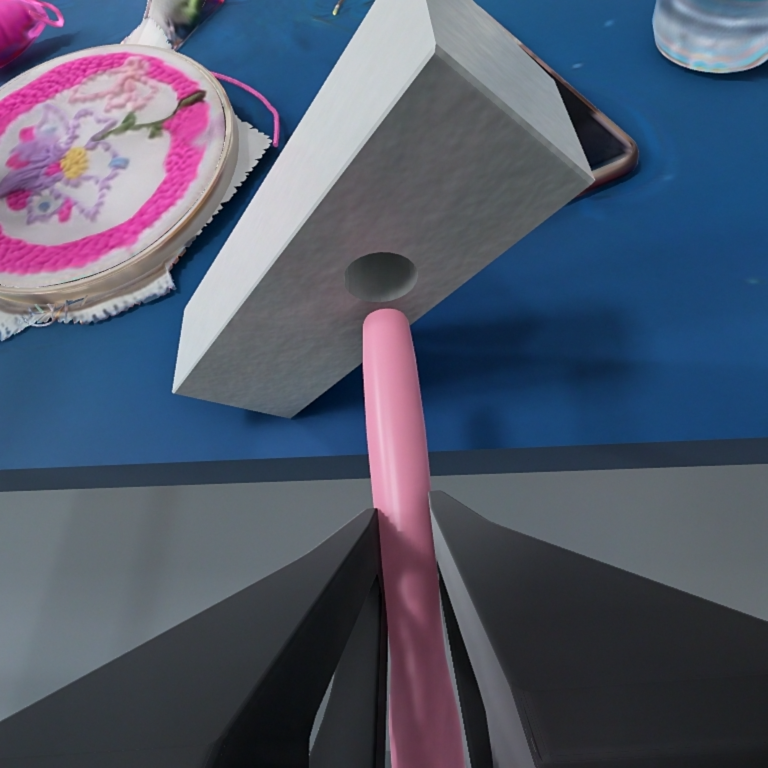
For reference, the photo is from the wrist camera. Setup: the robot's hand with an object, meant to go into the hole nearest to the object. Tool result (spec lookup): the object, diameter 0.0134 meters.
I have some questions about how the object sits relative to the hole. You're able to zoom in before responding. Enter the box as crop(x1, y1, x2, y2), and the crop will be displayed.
crop(200, 220, 500, 520)
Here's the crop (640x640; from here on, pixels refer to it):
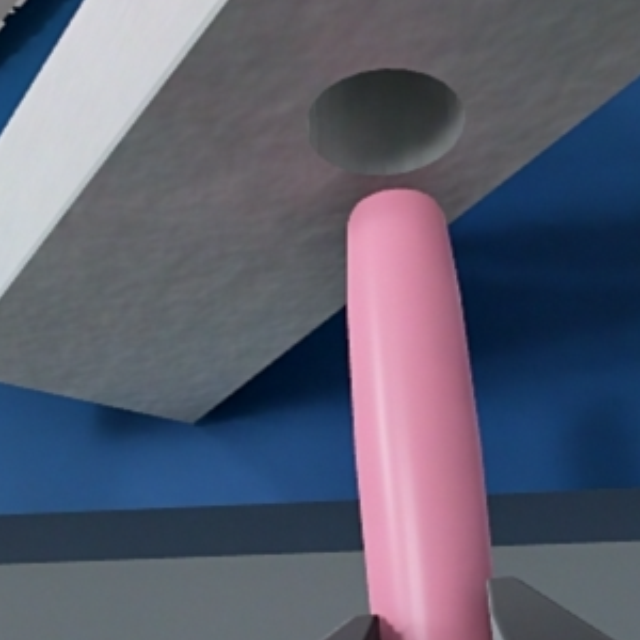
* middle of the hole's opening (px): (385, 125)
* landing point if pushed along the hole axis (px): (393, 186)
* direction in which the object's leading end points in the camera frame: [-0.08, -0.91, 0.41]
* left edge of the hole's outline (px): (305, 133)
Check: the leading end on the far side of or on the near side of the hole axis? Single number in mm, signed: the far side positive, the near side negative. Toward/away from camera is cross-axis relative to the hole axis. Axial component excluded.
11.3
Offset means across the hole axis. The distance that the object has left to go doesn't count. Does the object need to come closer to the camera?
Yes.
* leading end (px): (395, 213)
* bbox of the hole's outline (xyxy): [305, 68, 465, 175]
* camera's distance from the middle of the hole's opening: 11.9 cm
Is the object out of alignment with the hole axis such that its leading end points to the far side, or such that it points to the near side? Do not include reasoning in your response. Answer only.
near side
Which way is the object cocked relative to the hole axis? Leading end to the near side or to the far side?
near side
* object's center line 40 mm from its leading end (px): (427, 538)
